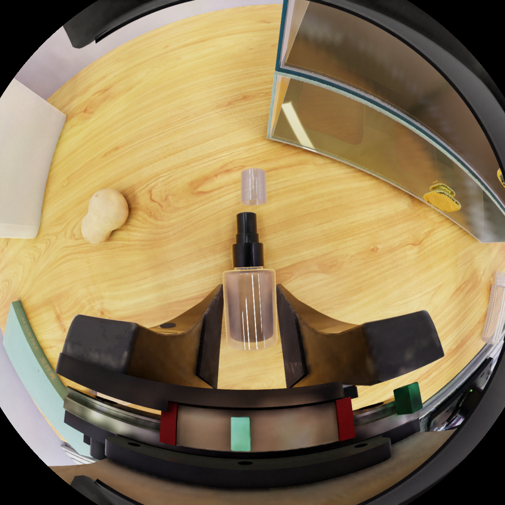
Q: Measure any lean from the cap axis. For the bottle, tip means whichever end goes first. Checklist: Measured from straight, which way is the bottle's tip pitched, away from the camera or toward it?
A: The tip is pitched 5° away from the camera.
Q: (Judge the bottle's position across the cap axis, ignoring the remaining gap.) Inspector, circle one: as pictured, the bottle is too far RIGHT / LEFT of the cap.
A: Left
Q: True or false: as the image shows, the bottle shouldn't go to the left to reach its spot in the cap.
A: True
